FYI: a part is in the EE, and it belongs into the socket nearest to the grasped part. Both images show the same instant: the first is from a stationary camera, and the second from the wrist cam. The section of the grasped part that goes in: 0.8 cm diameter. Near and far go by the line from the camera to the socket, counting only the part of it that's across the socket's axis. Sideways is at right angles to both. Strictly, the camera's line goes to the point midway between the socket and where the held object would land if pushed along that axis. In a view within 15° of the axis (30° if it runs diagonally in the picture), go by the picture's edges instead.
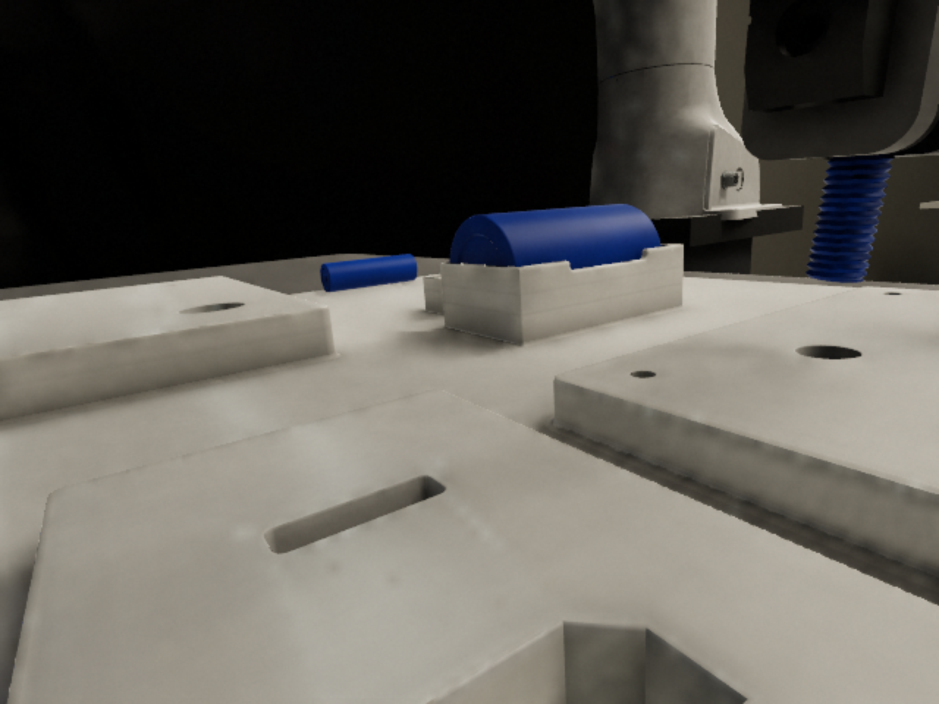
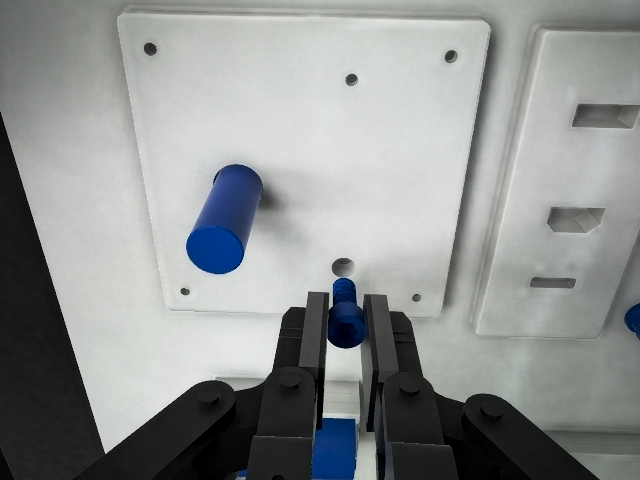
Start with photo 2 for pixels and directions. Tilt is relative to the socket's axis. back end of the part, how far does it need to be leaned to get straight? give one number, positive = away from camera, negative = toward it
+7°
